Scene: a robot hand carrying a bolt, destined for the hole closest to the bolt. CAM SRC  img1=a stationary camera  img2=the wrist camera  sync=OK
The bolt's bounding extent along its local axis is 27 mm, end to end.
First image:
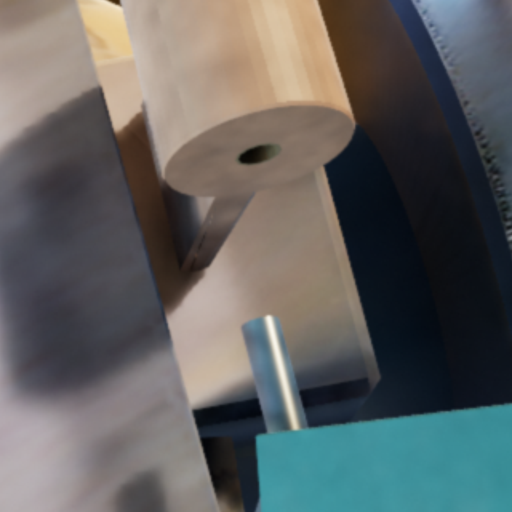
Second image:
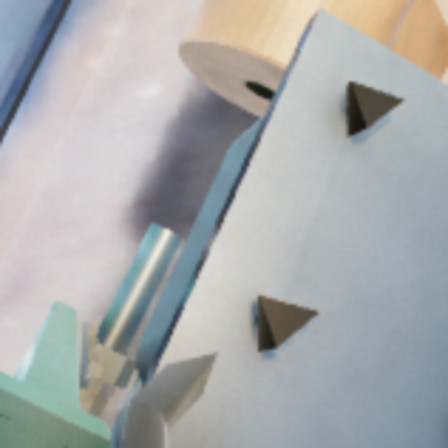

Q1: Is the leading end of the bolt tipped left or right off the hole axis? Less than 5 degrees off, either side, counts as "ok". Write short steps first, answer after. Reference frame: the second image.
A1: Leading end at (166, 231)
20 mm back along its center line: (114, 337)
If it were straight, that would be at (113, 337)
The difference has a component of 0.3 px right
At about 5.99 px/mm, that's 0.3 / 5.99 = 0.1 mm
Its back end leans asin(0.1 / 20) = 0° that way
Answer: ok
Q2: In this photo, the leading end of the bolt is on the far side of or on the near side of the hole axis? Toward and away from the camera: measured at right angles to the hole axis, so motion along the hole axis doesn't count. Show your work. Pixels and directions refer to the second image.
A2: The second image: leading end at (166, 231), hole at (262, 91)
The first image: leading end at (259, 322), hole at (258, 154)
Let g be the gap along the axis, d the offset away from the second image's camera, and s the offset to the right in the second image
s ≈ -4.0 mm
In the second image it looks 27.9 mm out along the axis: 0.96 g + 0.28 d = 27.9
In the first image it looks -6.6 mm across the axis (right is positive): -0.84 d + 0.54 s = -6.6
Solving: g = 27.5 mm, d = 5.3 mm
Answer: far side
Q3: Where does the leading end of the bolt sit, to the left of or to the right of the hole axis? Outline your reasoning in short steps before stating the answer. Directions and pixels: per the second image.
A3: Leading end at (166, 231), hole at (262, 91)
Gap along the axis ≈ 27.5 mm
Pushed straight in, it lands at (237, 88)
Its miss has a component of 23.9 px left
Scale that way ≈ 5.93 px/mm
Offset = 23.9 / 5.93 = 4.0 mm
Answer: left
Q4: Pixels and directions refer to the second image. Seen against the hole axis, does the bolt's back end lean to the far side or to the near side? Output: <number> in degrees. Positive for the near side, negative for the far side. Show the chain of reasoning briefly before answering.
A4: If it were straight, the bolt would be seen about 84° from end-on
It's seen about 84° from end-on
Its back end leans 84 - 84 = 0°
Answer: 0
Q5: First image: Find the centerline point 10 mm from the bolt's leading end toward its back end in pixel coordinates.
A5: (276, 384)
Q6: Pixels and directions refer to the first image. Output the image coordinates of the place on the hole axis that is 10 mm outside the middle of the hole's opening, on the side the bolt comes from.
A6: (273, 210)
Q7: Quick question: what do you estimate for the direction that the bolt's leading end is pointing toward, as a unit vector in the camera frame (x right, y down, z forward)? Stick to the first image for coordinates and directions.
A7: [-0.19, -0.92, 0.34]
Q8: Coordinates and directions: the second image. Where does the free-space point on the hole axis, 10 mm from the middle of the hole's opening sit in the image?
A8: (236, 144)
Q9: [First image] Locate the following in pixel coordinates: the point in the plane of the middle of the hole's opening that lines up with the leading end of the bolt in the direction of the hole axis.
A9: (218, 164)
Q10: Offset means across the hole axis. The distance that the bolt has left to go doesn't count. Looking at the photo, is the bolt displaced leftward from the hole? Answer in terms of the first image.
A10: Yes
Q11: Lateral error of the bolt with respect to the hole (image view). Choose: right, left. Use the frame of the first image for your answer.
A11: Left
